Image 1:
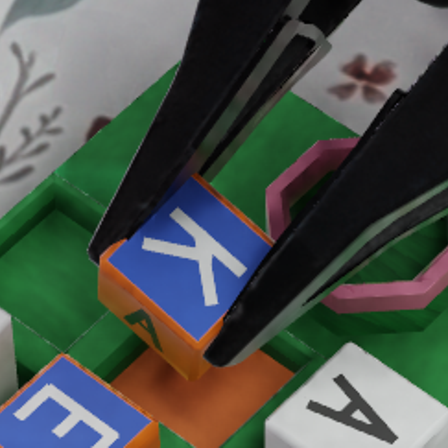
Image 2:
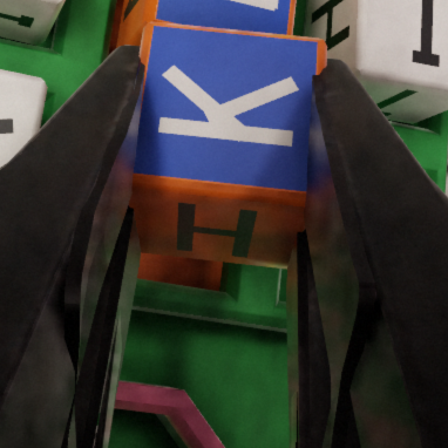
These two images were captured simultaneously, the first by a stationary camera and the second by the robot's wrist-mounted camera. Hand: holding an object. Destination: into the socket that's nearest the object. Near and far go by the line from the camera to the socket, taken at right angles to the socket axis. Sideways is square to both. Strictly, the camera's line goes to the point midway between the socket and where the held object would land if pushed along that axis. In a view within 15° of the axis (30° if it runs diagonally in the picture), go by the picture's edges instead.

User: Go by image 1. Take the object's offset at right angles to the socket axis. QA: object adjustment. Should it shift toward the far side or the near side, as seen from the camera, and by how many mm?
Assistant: Near side, 1.3 mm
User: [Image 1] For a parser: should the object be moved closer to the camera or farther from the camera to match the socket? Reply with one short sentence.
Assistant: It should be moved closer to the camera.
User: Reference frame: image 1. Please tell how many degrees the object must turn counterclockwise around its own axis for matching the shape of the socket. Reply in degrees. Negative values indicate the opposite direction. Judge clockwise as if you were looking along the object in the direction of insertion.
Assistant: +1
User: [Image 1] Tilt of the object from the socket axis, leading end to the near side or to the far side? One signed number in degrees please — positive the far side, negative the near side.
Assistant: +22
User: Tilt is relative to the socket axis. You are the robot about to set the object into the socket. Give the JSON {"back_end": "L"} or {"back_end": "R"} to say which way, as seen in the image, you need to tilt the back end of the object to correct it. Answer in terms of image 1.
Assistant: {"back_end": "L"}
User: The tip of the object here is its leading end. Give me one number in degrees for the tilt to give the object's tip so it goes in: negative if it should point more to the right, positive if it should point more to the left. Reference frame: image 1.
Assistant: -3°
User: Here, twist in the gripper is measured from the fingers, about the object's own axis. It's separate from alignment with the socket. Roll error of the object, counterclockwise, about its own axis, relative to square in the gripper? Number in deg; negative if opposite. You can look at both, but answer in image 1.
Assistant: -1
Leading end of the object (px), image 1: [187, 293]
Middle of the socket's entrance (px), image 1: [201, 365]
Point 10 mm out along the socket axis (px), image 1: [199, 326]
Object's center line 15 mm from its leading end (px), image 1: [192, 266]
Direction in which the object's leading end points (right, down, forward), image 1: [0.05, 0.34, 0.94]
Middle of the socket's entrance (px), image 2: [166, 201]
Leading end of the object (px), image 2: [218, 185]
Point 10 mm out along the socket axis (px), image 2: [186, 191]
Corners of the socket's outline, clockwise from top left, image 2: [96, 103], [254, 135], [236, 299], [69, 273]
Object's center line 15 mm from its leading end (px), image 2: [225, 127]
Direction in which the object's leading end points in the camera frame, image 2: [0.00, 0.48, 0.88]
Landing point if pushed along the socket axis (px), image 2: [180, 202]
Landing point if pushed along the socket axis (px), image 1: [190, 359]
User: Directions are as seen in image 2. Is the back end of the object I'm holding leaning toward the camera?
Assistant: Yes.
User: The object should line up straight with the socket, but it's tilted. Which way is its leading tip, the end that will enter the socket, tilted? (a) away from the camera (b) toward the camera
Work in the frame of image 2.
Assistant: a
